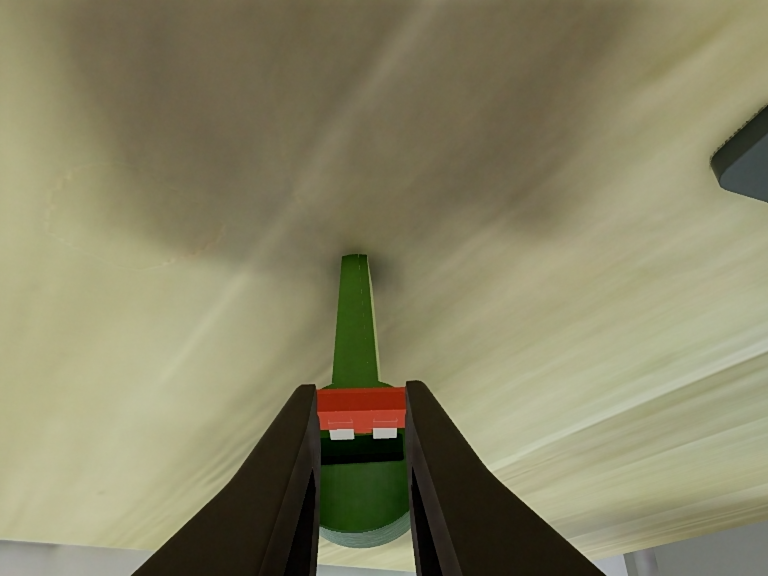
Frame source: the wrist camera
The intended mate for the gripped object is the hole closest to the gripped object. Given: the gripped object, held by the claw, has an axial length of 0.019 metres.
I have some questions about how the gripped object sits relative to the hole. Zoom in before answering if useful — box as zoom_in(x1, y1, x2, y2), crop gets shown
zoom_in(260, 320, 440, 500)
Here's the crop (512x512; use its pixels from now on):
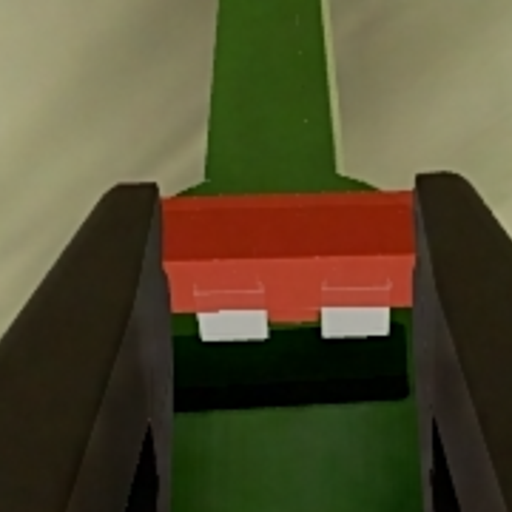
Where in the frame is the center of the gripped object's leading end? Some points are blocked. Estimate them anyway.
(295, 334)
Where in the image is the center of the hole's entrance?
(271, 368)
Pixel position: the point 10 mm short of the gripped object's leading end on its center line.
(291, 281)
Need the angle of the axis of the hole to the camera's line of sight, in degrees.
20
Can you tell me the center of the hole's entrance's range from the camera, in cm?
13.1 cm
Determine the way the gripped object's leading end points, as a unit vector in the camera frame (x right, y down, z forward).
[-0.01, 0.56, 0.83]
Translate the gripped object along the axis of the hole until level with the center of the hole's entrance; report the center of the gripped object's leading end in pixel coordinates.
(296, 339)
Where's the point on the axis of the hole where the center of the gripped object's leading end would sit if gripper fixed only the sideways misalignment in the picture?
(269, 363)
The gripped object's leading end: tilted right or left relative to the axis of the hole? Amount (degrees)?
5° left
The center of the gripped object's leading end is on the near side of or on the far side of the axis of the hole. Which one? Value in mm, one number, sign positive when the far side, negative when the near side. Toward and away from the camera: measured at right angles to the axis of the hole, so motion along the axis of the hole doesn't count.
1.4
